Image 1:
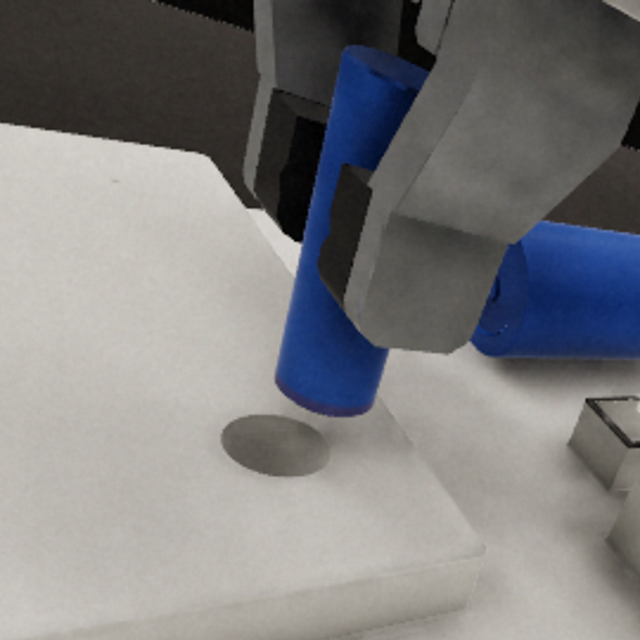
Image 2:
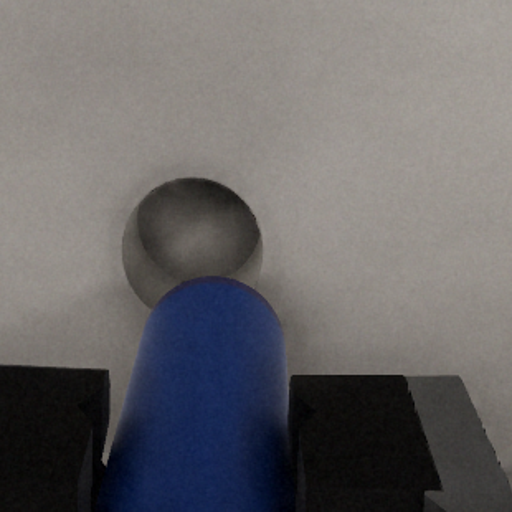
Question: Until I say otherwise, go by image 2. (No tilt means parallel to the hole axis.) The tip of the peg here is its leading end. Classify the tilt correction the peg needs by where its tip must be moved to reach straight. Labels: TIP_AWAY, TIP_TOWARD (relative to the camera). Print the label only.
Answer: TIP_AWAY

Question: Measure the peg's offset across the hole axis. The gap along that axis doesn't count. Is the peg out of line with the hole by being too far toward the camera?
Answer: No

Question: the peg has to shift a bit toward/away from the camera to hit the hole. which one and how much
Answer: toward, 7.5 mm

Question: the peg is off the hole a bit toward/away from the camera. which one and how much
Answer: away, 7.5 mm

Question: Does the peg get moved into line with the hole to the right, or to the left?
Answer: left
